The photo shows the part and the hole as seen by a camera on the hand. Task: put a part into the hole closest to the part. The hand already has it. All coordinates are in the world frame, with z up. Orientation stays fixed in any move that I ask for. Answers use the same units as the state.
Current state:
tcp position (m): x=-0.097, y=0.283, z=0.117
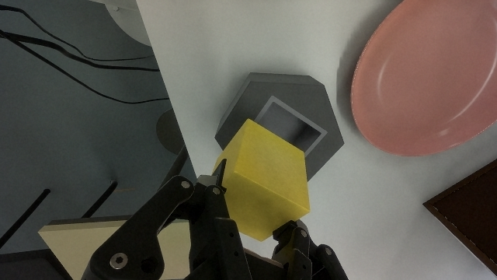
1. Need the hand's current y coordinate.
0.283 m

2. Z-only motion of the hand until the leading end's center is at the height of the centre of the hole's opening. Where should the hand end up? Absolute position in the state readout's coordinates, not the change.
x=-0.097, y=0.283, z=0.081

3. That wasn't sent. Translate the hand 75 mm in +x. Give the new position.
x=-0.022, y=0.283, z=0.117
